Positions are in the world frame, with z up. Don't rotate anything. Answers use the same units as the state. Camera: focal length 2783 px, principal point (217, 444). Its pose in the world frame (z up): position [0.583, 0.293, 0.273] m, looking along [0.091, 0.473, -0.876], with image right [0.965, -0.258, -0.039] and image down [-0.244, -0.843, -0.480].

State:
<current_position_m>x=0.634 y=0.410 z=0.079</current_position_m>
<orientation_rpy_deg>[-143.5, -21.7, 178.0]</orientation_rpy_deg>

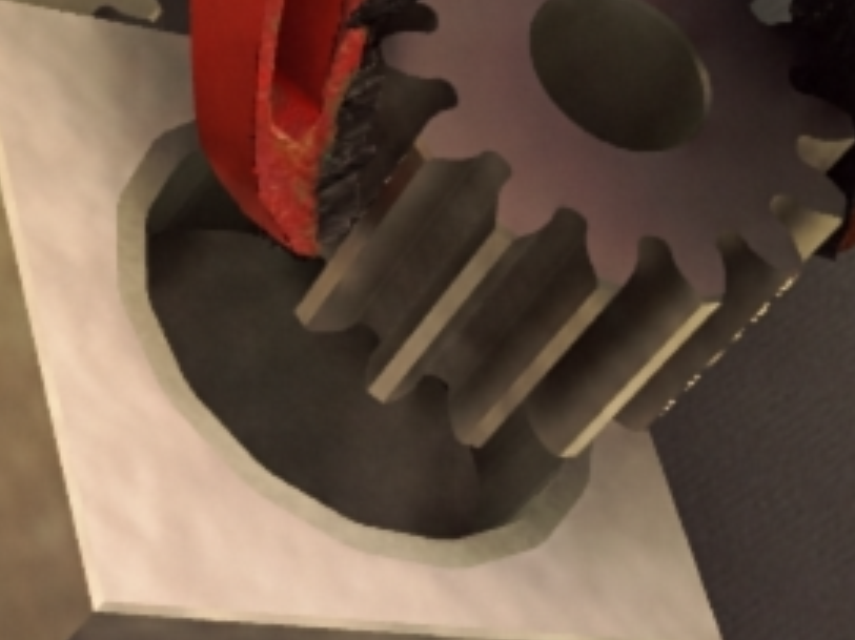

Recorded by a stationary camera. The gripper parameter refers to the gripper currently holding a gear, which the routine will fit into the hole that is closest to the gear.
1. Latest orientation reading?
[-143.5, -21.7, 178.0]

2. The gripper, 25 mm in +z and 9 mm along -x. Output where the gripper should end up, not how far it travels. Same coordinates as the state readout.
x=0.625 y=0.410 z=0.104
